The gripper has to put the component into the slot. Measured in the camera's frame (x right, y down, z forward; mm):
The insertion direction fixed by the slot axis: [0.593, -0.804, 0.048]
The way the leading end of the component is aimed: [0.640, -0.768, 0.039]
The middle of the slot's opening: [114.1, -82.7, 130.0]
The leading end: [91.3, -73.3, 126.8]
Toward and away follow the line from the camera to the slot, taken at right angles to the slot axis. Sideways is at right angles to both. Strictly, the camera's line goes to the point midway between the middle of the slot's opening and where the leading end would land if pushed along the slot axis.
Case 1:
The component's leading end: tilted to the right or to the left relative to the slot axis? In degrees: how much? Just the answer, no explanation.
right, 3 deg

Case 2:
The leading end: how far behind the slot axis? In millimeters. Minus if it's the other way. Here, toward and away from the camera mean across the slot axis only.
-5.7

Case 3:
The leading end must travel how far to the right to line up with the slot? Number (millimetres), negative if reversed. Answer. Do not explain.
11.6
